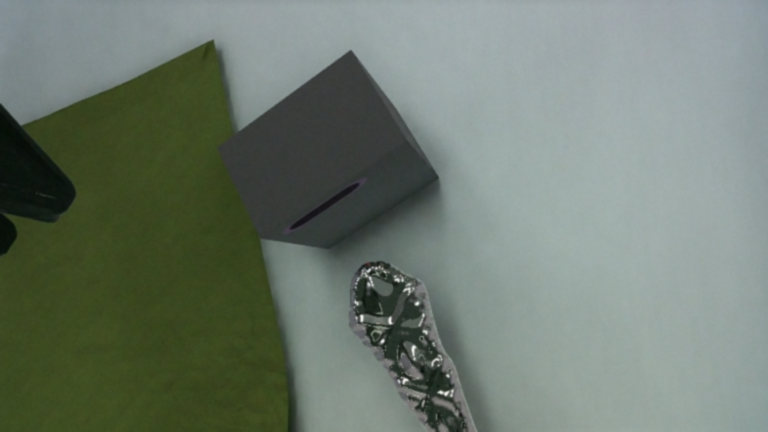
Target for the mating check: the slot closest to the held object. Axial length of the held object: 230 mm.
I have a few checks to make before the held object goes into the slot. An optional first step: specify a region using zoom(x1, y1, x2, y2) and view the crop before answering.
zoom(200, 2, 630, 432)
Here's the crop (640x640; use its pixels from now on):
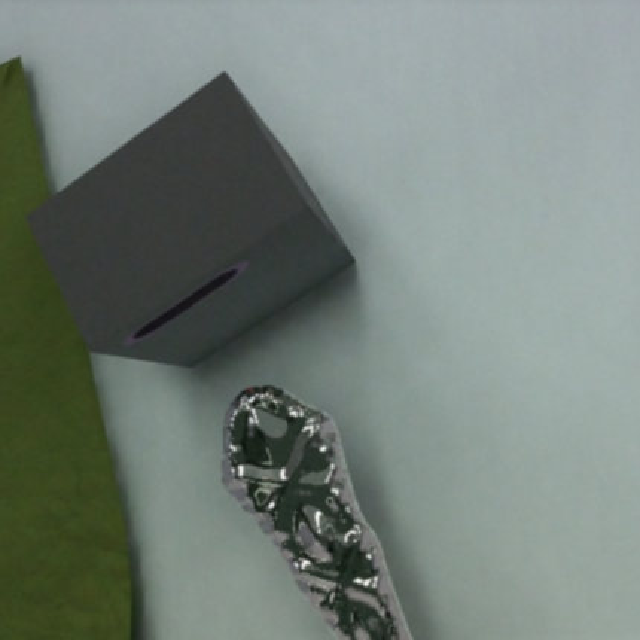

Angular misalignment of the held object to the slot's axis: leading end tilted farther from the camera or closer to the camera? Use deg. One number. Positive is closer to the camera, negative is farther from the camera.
1

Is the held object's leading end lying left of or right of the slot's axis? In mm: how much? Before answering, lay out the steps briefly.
Leading end at x=243, y=391, slot at x=184, y=304
Gap along the axis ≈ 22.2 mm
Pushed straight in, it lands at x=194, y=300
Its miss has a component of 10.5 px right
Scale that way ≈ 4.78 px/mm
Offset = 10.5 / 4.78 = 2.2 mm
=> 2.2 mm right
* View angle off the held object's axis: 80°
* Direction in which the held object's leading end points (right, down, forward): [-0.49, -0.84, 0.24]
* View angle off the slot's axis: 70°
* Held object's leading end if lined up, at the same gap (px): x=233, y=396
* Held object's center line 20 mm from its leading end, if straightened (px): x=291, y=480
